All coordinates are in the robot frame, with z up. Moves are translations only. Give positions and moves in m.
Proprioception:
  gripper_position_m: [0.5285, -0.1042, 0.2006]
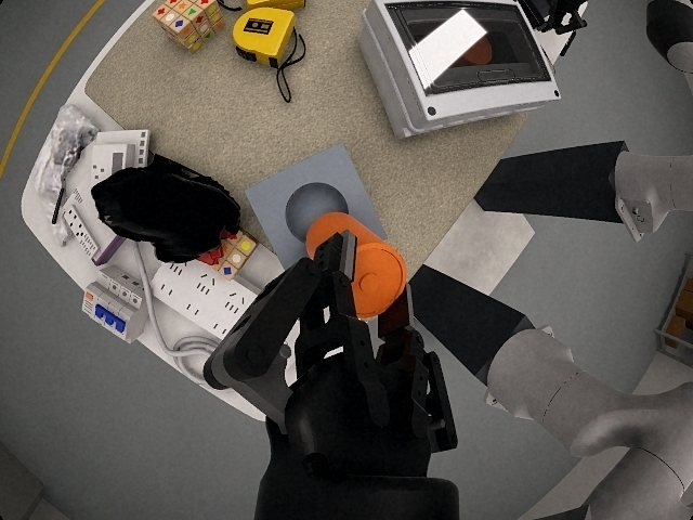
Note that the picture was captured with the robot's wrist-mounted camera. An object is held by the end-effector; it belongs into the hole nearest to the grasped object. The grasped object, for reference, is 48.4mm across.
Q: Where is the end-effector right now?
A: [0.5285, -0.1042, 0.2006]
